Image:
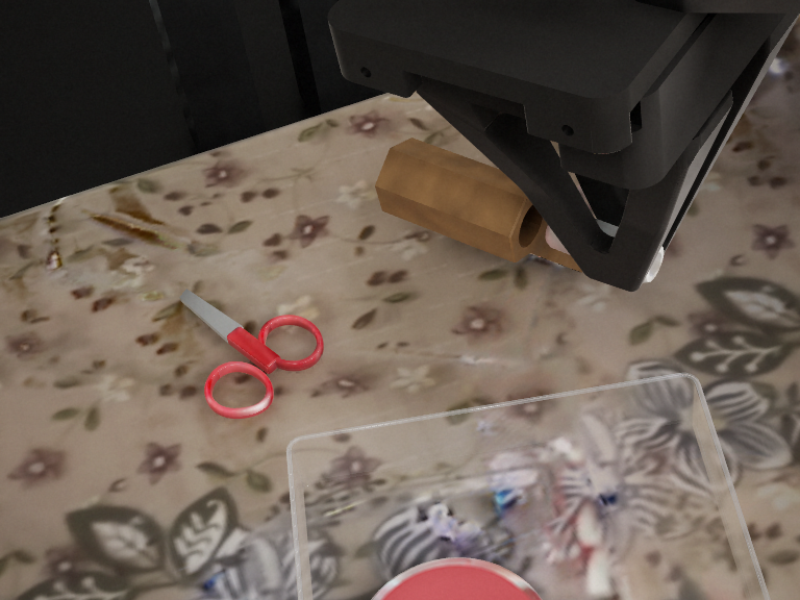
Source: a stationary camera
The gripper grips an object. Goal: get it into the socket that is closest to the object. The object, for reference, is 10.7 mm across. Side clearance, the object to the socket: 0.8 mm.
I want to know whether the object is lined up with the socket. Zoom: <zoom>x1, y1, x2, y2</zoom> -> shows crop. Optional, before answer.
<zoom>440, 110, 660, 330</zoom>
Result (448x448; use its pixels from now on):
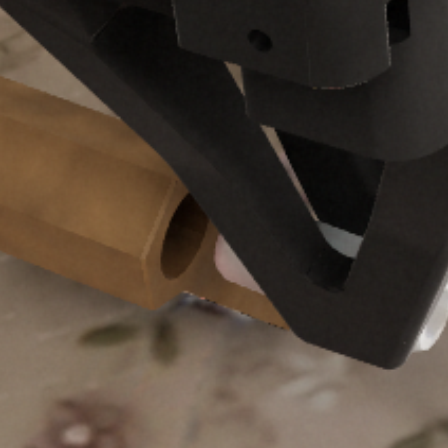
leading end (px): [233, 235]
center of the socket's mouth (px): [185, 233]
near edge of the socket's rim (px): [167, 226]
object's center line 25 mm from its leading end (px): [413, 304]
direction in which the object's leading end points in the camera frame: [-0.83, -0.36, 0.44]
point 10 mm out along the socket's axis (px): [255, 259]
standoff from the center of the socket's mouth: 6.5 mm
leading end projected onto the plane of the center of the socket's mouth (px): [187, 218]
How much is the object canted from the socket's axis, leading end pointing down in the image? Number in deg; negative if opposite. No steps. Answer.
0
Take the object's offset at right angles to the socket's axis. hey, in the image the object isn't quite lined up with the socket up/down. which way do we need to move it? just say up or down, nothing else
down
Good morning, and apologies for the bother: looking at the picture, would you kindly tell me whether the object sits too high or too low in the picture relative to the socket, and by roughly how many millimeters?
Too high, by 1.8 mm
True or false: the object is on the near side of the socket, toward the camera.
True
